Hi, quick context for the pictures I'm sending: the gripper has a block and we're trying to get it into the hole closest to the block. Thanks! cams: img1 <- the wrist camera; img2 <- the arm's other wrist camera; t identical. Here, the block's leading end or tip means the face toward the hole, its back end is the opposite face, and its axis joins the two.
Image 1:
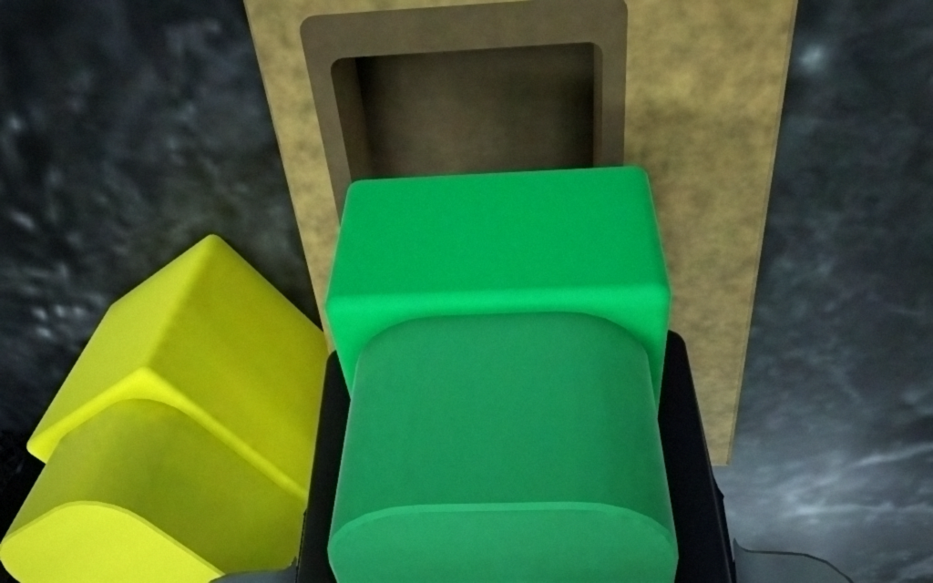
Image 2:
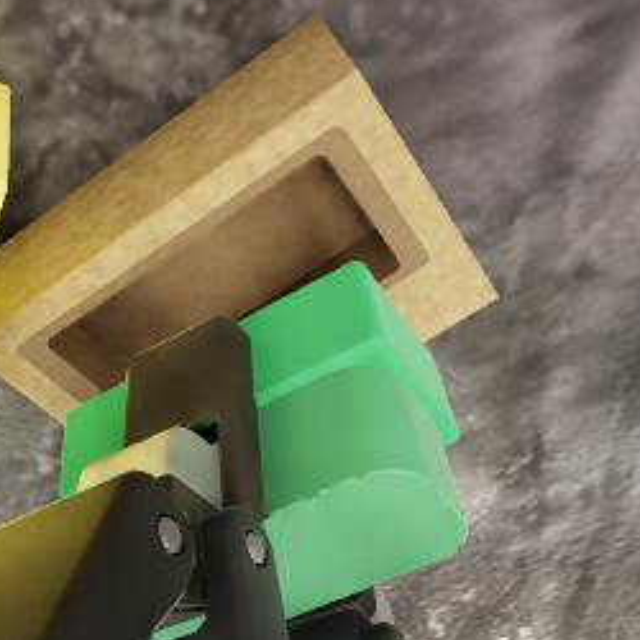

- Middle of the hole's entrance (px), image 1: [483, 266]
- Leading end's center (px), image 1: [510, 368]
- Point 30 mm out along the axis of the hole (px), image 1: [475, 412]
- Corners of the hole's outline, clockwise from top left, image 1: [328, 58], [603, 41], [599, 420], [398, 426]
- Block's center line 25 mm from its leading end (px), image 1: [511, 543]
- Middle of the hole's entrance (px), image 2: [226, 304]
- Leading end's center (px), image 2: [247, 388]
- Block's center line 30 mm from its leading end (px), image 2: [265, 526]
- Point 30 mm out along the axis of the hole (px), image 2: [256, 408]
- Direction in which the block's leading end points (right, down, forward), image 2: [-0.08, -0.68, 0.73]
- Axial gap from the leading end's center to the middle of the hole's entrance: 20.1 mm
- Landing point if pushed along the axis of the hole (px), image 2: [228, 321]
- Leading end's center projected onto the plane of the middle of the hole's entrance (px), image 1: [511, 276]
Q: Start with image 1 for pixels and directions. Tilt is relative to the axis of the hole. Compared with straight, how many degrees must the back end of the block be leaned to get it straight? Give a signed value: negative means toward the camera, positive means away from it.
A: -7°
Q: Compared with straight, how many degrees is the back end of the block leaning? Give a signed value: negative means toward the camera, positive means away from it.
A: +7°
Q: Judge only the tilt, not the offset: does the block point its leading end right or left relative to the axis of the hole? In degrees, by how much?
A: Left, 1°
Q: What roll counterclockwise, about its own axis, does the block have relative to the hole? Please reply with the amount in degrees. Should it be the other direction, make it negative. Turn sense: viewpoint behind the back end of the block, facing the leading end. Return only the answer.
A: 0
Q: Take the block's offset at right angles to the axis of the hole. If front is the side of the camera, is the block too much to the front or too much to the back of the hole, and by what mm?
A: Too much to the back, 1.7 mm.
